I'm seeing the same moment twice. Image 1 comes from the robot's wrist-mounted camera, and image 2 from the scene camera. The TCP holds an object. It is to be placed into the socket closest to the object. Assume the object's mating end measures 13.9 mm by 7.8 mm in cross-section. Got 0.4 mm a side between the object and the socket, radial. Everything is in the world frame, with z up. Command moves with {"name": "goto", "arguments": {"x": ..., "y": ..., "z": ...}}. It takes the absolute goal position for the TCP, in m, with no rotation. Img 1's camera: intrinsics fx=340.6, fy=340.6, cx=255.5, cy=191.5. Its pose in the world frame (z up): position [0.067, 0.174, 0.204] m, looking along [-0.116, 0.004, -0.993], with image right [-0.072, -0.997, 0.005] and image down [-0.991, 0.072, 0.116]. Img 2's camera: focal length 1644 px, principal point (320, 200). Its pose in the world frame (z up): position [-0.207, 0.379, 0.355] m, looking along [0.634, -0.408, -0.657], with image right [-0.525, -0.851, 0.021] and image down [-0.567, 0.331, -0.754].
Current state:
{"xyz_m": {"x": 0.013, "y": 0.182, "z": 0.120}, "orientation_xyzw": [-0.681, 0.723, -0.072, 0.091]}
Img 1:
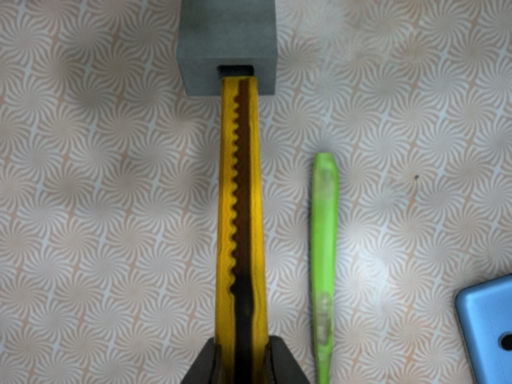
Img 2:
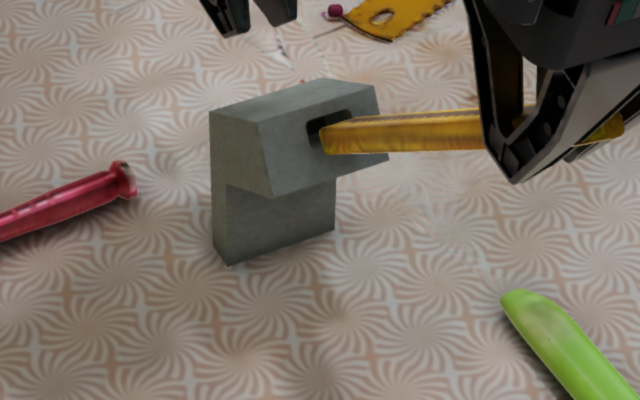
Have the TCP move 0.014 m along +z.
{"name": "goto", "arguments": {"x": 0.013, "y": 0.182, "z": 0.134}}

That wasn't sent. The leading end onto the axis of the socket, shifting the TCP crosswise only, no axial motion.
{"name": "goto", "arguments": {"x": 0.014, "y": 0.183, "z": 0.122}}
